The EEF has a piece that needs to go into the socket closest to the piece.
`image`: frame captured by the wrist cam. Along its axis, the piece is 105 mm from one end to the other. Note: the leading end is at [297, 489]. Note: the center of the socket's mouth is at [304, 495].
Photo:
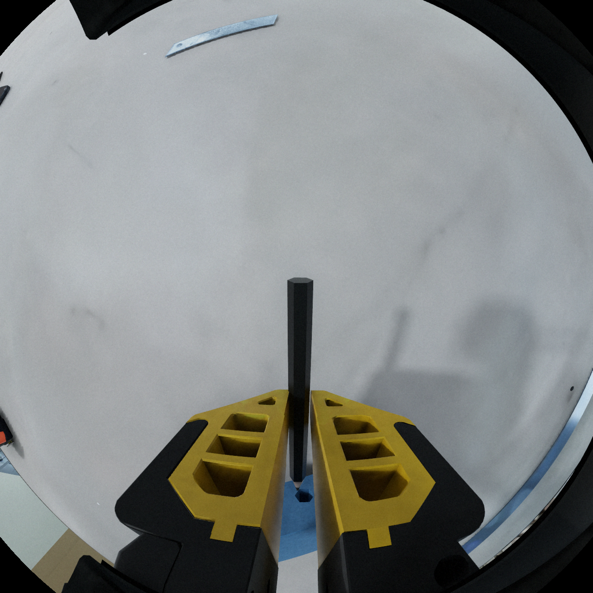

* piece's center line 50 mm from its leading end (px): [298, 423]
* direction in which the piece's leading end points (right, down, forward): [-0.01, 0.95, 0.30]
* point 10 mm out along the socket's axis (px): [304, 486]
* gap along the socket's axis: 10.2 mm
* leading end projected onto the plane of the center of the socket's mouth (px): [297, 498]
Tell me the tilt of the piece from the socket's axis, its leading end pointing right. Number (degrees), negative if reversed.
-1
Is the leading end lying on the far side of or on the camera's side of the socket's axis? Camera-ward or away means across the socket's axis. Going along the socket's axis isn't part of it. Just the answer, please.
camera's side
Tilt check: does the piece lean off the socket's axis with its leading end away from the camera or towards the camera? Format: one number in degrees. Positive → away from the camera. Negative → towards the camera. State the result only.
0
